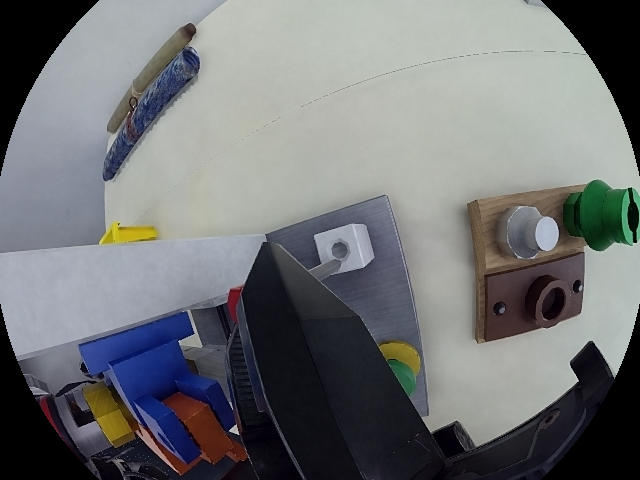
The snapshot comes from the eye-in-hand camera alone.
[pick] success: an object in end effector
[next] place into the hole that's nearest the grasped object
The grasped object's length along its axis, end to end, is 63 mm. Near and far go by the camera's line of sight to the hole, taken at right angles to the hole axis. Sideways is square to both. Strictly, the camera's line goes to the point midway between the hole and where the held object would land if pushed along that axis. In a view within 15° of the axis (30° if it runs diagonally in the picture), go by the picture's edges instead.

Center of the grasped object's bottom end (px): (339, 262)
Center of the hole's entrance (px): (338, 250)
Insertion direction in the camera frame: [0.37, -0.06, 0.93]
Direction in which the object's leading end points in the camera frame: [0.56, -0.17, 0.81]
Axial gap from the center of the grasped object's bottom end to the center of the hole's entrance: 4.6 mm
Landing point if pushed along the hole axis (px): (342, 261)
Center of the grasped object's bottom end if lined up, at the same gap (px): (335, 251)

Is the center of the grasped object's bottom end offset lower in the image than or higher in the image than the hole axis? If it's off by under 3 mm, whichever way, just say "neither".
Lower

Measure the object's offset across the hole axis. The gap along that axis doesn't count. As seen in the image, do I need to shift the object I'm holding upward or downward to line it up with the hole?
upward

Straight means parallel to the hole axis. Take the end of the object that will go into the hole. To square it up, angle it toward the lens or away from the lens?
Away from the lens

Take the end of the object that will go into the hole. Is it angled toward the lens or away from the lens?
Toward the lens
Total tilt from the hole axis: 14.0 degrees
